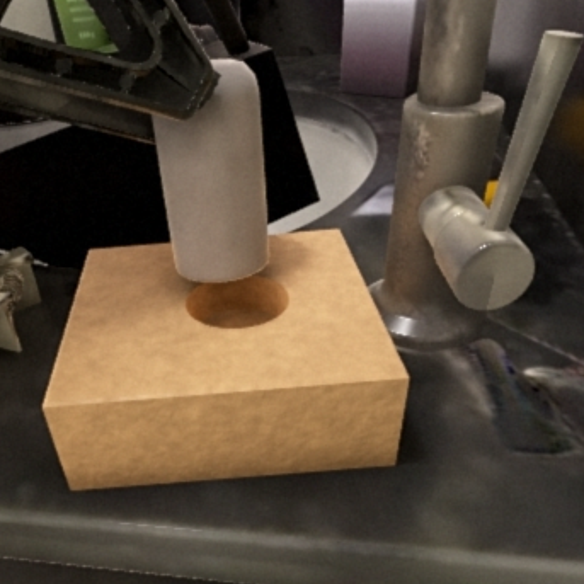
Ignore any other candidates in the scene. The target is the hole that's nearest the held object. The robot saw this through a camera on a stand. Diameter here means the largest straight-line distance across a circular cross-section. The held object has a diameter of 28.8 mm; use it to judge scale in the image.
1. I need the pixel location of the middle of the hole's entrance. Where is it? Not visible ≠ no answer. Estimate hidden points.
(237, 300)

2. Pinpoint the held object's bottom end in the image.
(222, 265)

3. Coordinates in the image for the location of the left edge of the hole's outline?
(185, 303)

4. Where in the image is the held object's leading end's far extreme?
(222, 249)

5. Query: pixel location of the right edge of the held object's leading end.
(269, 260)

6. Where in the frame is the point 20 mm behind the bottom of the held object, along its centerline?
(215, 199)

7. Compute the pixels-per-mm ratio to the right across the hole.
3.5

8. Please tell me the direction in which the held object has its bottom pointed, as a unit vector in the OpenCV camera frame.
[0.11, 0.83, 0.55]

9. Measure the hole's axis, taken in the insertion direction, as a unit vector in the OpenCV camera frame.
[0.07, 0.77, 0.63]

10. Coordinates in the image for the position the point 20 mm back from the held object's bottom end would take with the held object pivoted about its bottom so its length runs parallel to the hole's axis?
(218, 201)

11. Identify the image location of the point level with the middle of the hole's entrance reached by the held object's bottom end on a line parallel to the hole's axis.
(223, 273)

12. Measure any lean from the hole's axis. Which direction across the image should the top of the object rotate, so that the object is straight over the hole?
Right

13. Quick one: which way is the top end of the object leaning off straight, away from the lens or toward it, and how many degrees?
Away from the lens, 5.9°

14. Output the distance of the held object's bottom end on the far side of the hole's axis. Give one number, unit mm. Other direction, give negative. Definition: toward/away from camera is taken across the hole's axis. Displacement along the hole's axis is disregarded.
+16.7

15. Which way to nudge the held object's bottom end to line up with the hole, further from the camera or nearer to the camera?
nearer
